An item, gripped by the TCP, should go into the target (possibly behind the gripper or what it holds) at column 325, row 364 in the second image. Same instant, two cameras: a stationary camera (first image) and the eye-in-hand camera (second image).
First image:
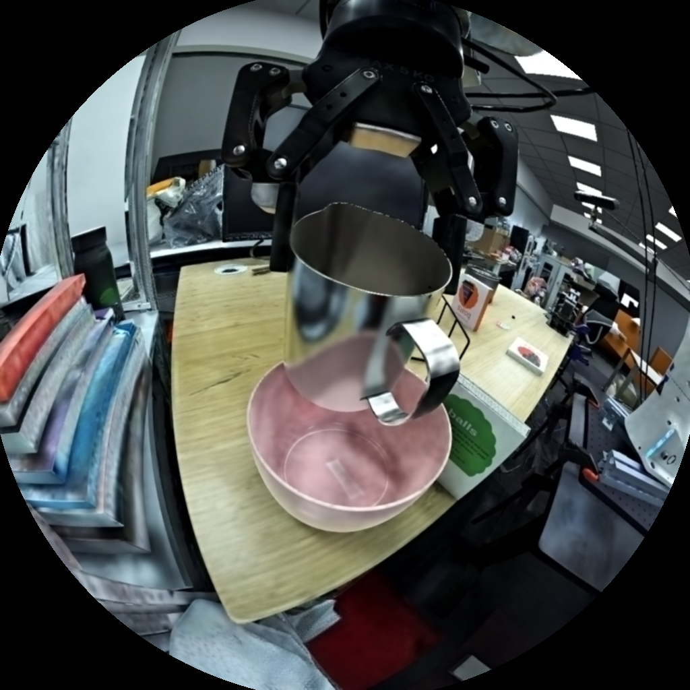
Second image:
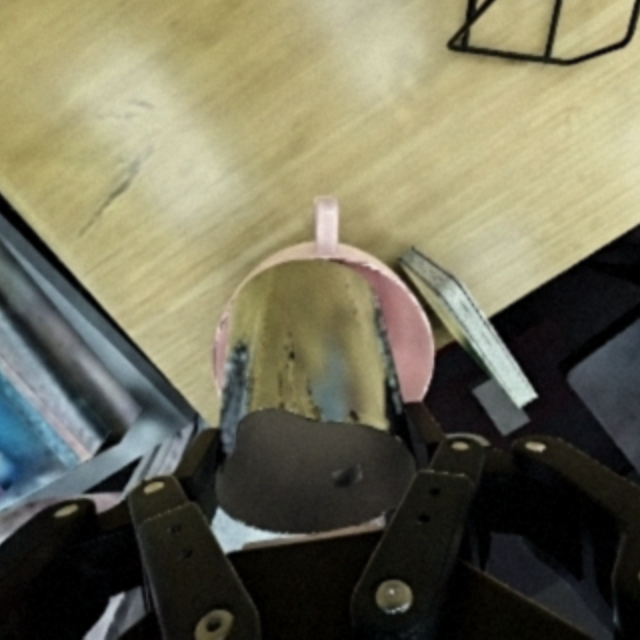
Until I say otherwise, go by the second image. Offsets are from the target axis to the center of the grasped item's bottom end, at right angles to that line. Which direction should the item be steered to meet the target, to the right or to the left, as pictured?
It should be steered to the right.
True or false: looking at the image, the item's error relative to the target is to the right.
False
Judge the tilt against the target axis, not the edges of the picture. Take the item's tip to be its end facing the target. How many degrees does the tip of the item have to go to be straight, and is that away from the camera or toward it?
19°, away from the camera
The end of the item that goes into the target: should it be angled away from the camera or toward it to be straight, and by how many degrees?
Away from the camera, 19°
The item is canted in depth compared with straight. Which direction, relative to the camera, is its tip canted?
Toward the camera
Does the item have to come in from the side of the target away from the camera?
No
